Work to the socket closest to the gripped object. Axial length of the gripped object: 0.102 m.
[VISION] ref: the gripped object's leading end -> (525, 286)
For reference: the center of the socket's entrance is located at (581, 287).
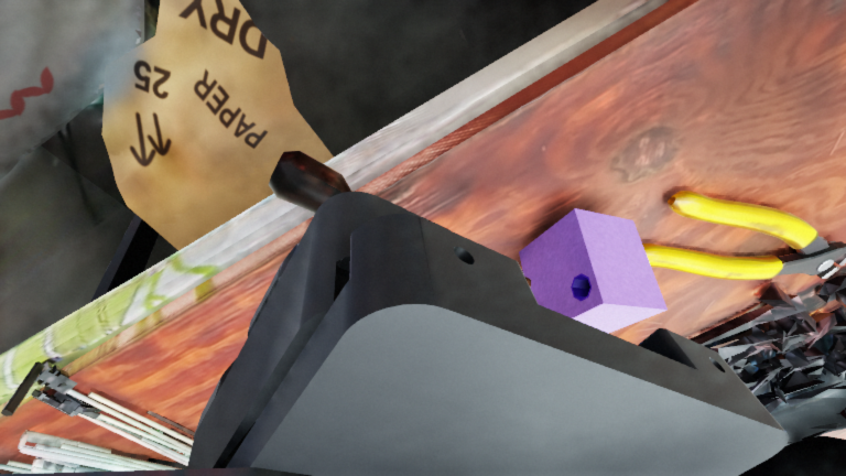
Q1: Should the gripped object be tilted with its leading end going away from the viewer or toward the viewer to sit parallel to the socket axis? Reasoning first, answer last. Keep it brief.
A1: If it were straight, the gripped object would be seen about 53° from end-on
It's seen about 57° from end-on
Its tail end leans 57 - 53 = 4° away from the viewer, so its leading end points toward the viewer
Answer: away

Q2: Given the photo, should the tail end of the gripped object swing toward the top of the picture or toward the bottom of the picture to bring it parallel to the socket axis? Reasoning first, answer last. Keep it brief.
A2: Leading end at (525, 286)
50 mm back along its center line: (416, 234)
If it were straight, that would be at (408, 273)
The difference has a component of 40.1 px toward the top of the picture
At about 2.8 px/mm, that's 40.1 / 2.8 = 14.3 mm
Its tail end leans asin(14.3 / 50) = 17° that way, so its leading end points toward the bottom of the picture
Answer: down

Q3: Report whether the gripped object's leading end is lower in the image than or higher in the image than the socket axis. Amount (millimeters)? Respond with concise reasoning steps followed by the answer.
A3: Leading end at (525, 286), socket at (581, 287)
Gap along the axis ≈ 28.4 mm
Pushed straight in, it lands at (579, 292)
Its miss has a component of 5.4 px toward the bottom of the picture
Scale that way ≈ 2.37 px/mm
Offset = 5.4 / 2.37 = 2.3 mm
Answer: lower, 2.3 mm

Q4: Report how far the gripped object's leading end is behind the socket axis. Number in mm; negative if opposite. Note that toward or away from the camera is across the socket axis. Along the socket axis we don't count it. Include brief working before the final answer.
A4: Leading end at (525, 286), socket at (581, 287)
Gap along the axis ≈ 28.4 mm
Pushed straight in, it lands at (579, 292)
Its miss has a component of 0.9 px away from the viewer
Scale that way ≈ 1.76 px/mm
Offset = 0.9 / 1.76 = 0.5 mm
Answer: 0.5
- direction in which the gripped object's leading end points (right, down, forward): [0.86, 0.41, 0.30]
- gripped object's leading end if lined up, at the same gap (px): (526, 280)
